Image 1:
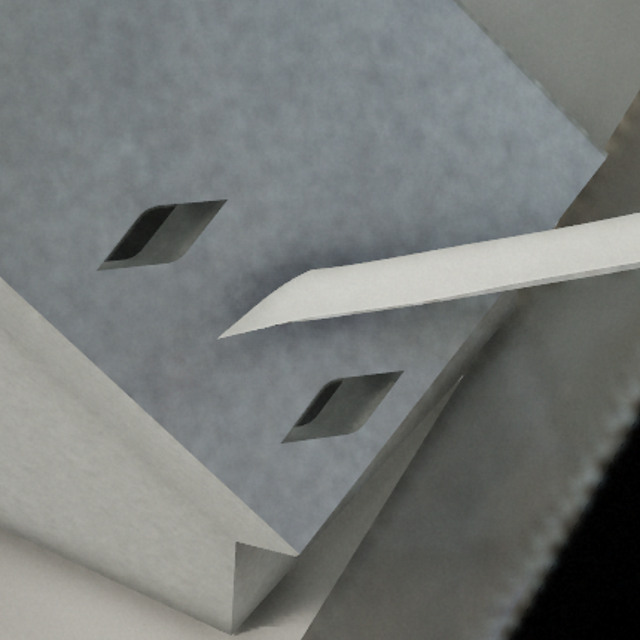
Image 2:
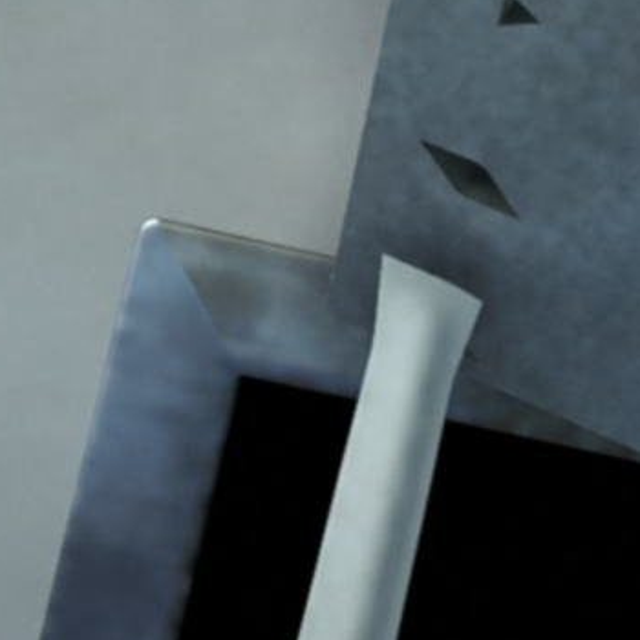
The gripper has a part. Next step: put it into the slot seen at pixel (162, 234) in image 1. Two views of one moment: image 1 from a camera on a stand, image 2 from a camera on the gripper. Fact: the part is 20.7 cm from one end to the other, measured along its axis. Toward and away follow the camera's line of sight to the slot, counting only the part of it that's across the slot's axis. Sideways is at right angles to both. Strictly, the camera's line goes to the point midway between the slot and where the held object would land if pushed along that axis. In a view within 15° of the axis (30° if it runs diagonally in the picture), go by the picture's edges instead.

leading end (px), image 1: (264,301)
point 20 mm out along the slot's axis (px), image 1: (249,239)
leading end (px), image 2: (434,277)
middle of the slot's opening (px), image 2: (470,179)
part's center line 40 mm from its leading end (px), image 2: (364,576)
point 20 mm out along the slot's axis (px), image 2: (399,295)
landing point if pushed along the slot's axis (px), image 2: (457,238)
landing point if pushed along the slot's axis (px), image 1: (234,298)
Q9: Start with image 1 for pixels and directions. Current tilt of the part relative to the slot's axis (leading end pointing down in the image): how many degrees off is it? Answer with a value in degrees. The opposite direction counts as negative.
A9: 9
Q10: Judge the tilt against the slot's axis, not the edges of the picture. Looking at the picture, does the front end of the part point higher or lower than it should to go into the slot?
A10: lower
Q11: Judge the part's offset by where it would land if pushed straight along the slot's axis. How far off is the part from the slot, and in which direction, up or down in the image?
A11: 5.5 mm down
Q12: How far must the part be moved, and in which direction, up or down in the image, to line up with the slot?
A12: 5.5 mm up
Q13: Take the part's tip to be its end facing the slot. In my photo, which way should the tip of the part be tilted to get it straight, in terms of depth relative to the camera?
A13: Away from the camera
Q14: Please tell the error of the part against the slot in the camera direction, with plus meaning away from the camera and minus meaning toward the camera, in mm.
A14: +7.9 mm
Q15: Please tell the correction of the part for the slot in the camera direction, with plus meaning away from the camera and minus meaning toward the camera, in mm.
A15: -7.9 mm
